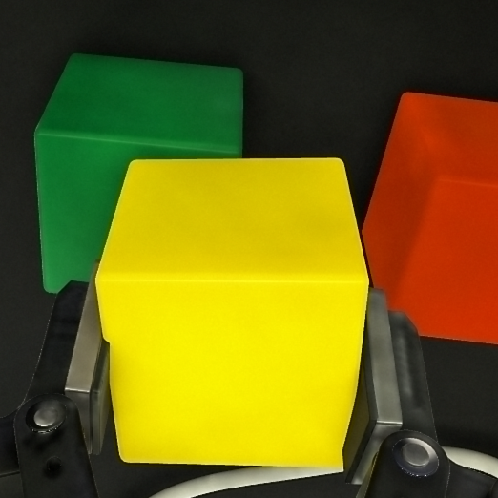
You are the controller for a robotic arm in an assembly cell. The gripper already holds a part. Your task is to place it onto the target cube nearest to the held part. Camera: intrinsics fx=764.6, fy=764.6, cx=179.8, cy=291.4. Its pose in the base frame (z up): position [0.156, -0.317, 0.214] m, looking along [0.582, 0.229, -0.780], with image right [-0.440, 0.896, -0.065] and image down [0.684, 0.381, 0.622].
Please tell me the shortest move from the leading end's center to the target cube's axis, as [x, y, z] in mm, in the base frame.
[9.9, -23.9, 0.0]

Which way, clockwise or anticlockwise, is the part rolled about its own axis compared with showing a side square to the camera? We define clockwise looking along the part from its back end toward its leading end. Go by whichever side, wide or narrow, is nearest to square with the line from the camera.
Anticlockwise

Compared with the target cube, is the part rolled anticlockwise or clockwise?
Anticlockwise

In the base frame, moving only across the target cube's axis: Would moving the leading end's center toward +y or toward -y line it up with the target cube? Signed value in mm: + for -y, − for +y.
+23.9

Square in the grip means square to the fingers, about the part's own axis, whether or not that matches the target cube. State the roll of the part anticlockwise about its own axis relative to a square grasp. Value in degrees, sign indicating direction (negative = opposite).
+7

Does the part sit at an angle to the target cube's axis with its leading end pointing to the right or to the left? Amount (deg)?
Right, 1 deg

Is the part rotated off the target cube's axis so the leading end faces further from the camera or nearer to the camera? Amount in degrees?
Further, 3 deg

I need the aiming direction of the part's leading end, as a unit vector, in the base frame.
[0.04, 0.03, -1.00]

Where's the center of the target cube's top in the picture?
(134, 228)

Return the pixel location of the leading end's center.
(235, 247)

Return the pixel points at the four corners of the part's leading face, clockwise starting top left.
(129, 157), (343, 154), (330, 326), (145, 325)

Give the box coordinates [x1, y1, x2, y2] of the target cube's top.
[32, 130, 243, 311]

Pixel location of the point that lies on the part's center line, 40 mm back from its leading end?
(232, 350)

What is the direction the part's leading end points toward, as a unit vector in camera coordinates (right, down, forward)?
[0.08, -0.58, 0.81]

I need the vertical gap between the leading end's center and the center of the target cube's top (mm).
4.4 mm

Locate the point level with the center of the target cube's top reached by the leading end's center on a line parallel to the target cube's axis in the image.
(236, 237)
